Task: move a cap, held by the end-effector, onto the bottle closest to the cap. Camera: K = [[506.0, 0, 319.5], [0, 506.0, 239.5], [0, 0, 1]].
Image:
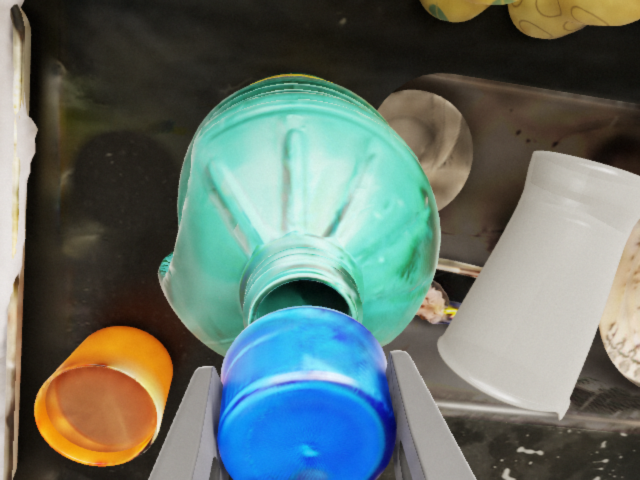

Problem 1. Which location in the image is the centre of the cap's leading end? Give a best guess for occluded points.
[304, 373]
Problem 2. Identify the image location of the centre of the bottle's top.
[303, 326]
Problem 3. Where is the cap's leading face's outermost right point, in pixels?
[385, 368]
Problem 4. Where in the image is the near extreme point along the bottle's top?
[300, 274]
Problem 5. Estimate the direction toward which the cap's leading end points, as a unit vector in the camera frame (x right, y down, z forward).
[-0.06, -0.42, 0.91]
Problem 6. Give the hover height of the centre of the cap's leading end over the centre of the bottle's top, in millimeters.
17 mm
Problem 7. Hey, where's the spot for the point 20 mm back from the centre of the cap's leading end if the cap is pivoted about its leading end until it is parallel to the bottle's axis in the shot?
[308, 438]
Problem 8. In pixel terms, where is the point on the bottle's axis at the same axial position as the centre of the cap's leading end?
[306, 365]
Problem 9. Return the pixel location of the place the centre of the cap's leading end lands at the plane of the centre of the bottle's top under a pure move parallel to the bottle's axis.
[302, 333]
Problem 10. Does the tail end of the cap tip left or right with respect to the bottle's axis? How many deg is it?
0°
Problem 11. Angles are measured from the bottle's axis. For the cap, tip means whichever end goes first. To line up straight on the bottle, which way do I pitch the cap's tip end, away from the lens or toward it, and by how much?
Away from the lens, 6°
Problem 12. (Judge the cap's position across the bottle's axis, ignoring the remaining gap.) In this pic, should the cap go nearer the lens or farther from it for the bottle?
Nearer
